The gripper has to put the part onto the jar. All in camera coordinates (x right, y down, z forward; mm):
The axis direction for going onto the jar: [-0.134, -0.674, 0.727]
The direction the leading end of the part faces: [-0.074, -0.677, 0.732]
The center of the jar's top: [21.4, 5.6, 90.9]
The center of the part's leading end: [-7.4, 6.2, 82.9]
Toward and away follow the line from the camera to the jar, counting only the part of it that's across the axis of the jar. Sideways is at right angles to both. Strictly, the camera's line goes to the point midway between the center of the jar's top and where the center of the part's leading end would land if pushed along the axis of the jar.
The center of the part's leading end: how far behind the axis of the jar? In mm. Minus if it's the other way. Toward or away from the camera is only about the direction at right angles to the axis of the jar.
-11.6
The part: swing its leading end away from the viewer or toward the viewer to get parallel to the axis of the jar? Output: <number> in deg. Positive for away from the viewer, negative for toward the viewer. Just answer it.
-1
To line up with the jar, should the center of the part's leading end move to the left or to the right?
Right
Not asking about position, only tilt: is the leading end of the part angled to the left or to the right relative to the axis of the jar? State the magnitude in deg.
Right, 3°
